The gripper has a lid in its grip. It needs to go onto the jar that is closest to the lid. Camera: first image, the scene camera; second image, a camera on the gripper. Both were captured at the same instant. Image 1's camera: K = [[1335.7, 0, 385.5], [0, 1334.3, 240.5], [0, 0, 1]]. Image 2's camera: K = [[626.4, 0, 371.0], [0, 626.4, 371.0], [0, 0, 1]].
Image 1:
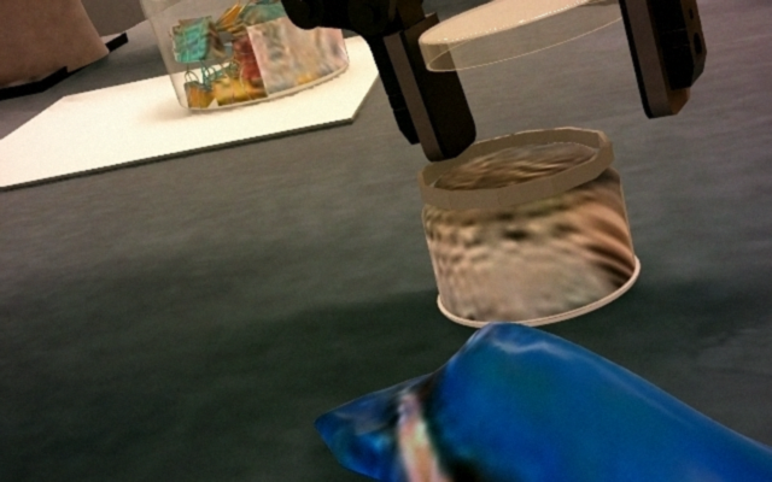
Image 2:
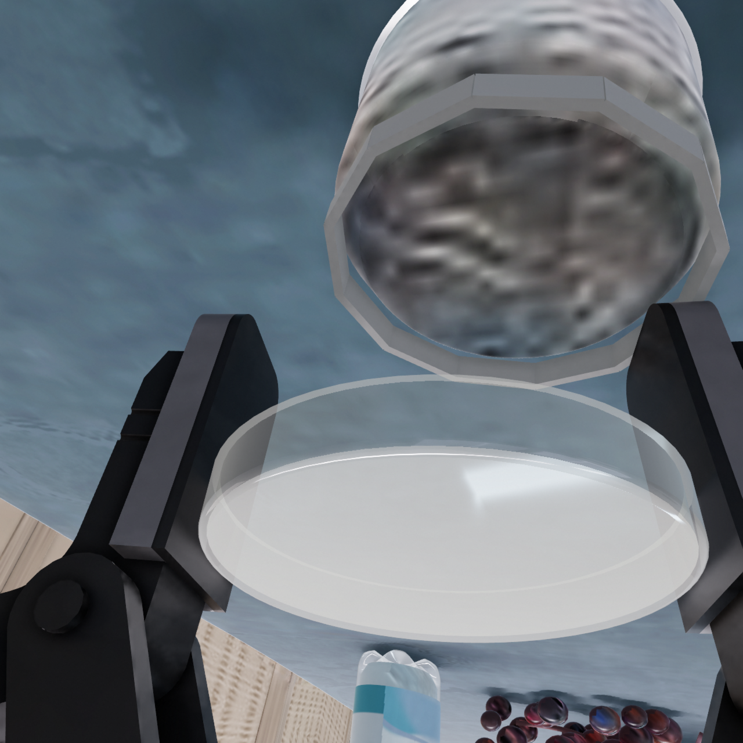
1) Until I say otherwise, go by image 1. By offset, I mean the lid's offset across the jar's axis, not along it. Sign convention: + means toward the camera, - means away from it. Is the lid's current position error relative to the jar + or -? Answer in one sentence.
The error is -.
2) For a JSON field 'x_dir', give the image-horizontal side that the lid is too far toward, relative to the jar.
right
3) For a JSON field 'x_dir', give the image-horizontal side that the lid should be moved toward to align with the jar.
left
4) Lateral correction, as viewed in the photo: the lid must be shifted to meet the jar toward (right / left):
Left
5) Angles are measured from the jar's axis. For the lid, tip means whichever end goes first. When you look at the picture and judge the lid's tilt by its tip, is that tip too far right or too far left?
The tip is too far right.
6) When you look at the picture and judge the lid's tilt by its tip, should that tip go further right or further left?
The tip should go further left.
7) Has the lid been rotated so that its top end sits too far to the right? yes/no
no
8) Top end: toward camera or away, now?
away
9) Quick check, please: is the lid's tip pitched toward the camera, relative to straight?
Yes
